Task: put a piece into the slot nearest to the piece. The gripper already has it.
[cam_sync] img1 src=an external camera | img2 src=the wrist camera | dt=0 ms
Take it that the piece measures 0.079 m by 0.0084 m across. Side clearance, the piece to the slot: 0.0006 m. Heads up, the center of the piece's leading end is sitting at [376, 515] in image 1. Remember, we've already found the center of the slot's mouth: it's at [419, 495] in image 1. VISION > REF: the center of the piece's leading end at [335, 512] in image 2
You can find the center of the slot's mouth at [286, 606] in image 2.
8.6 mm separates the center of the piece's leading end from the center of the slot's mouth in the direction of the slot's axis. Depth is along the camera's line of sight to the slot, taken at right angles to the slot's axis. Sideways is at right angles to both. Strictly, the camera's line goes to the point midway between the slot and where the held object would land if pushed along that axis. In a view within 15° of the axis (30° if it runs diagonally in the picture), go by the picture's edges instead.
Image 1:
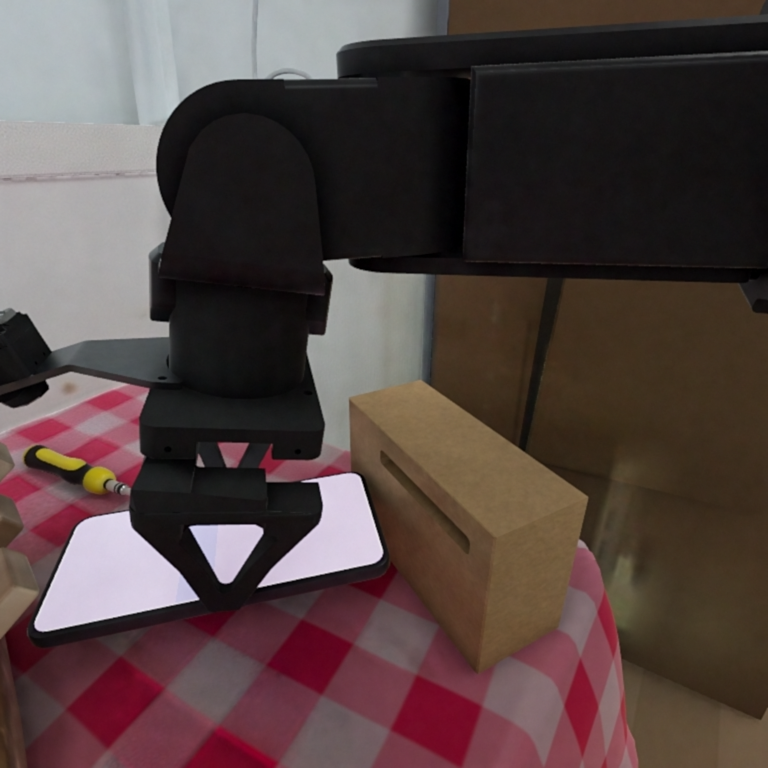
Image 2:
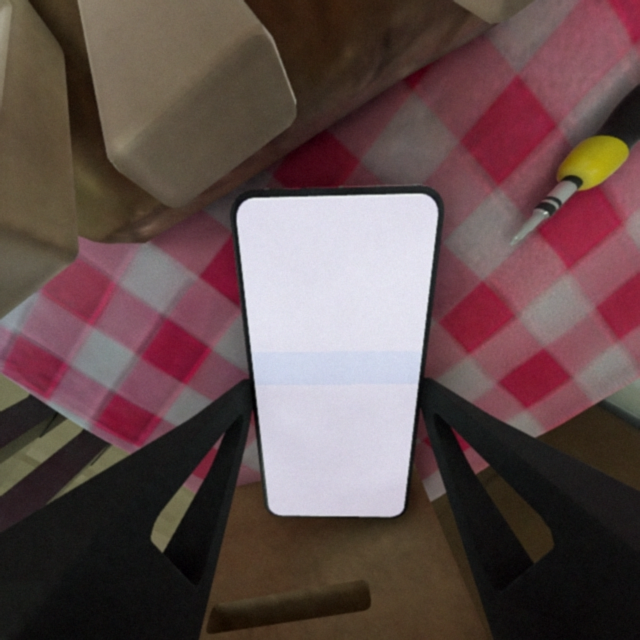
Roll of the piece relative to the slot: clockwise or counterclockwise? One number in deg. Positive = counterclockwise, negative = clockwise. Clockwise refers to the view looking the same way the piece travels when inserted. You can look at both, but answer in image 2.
-1
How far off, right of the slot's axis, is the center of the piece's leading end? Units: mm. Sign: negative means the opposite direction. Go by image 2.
40.0
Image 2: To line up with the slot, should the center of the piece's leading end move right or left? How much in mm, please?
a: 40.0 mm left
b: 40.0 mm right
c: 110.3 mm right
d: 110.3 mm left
a
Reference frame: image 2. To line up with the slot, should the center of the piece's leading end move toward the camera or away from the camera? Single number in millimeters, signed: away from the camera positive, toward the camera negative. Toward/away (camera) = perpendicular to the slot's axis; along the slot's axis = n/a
-9.4
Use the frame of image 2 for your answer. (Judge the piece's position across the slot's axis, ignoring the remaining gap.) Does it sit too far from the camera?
Yes.
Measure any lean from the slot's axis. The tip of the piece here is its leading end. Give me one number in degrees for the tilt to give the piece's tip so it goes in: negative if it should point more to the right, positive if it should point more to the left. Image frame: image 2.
-15°
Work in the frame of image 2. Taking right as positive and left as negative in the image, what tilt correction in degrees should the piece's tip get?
15°
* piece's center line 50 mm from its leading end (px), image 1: [285, 532]
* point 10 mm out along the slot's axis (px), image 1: [401, 502]
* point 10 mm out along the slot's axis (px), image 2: [278, 595]
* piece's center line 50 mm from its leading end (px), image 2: [335, 440]
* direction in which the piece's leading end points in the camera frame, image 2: [0.02, 0.96, 0.28]
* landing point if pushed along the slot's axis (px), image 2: [339, 521]
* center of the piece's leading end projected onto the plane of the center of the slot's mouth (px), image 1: [390, 510]
